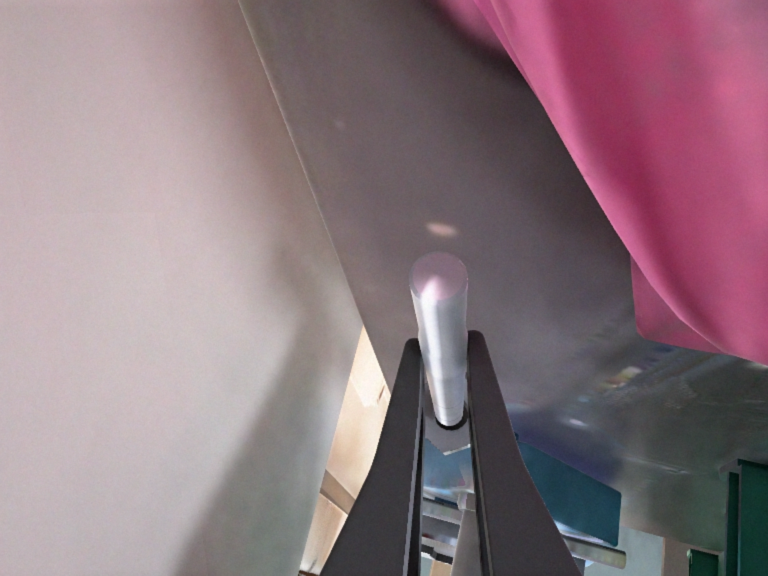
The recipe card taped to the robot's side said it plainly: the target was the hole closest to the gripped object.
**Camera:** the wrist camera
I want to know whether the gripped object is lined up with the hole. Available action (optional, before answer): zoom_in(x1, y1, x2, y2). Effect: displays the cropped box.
zoom_in(390, 380, 490, 480)
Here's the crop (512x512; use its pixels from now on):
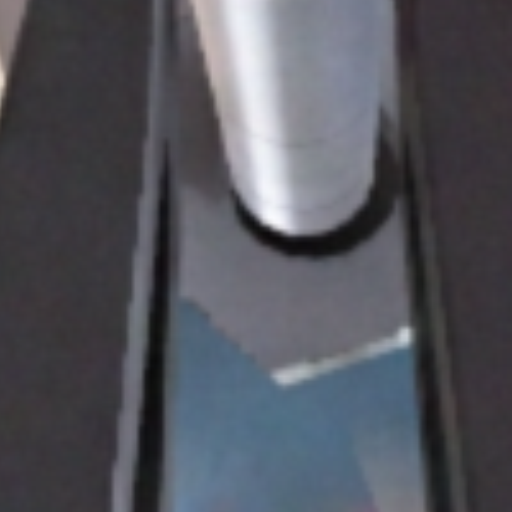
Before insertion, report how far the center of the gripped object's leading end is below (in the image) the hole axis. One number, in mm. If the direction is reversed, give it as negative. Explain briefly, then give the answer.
Leading end at [302, 162], hole at [310, 164]
Gap along the axis ≈ 2.2 mm
Pushed straight in, it lands at [302, 165]
Its miss has a component of 1.5 px toward the bottom of the picture
Scale that way ≈ 13.23 px/mm
Offset = 1.5 / 13.23 = 0.1 mm
Answer: +0.1
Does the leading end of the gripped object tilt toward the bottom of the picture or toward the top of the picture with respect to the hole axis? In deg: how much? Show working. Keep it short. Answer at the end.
Leading end at [302, 162]
50 mm back along its center line: [291, 29]
If it were straight, that would be at [277, 84]
The difference has a component of 55.3 px toward the top of the picture
At about 16.77 px/mm, that's 55.3 / 16.77 = 3.3 mm
Its back end leans asin(3.3 / 50) = 4° that way, so its leading end points toward the bottom of the picture
Answer: down, 4 deg
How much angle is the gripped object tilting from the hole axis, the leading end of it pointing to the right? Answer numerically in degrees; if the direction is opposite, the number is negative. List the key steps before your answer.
Leading end at [302, 162]
50 mm back along its center line: [291, 29]
If it were straight, that would be at [277, 84]
The difference has a component of 15.2 px to the right
At about 16.71 px/mm, that's 15.2 / 16.71 = 0.9 mm
Its back end leans asin(0.9 / 50) = 1° that way, so its leading end points to the left
Answer: -1
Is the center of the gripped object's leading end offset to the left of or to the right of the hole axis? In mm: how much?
left, 0.5 mm
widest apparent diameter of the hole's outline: 190 px
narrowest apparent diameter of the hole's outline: 182 px
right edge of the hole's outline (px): [403, 162]
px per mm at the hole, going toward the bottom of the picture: 13.2
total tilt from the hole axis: 4 deg
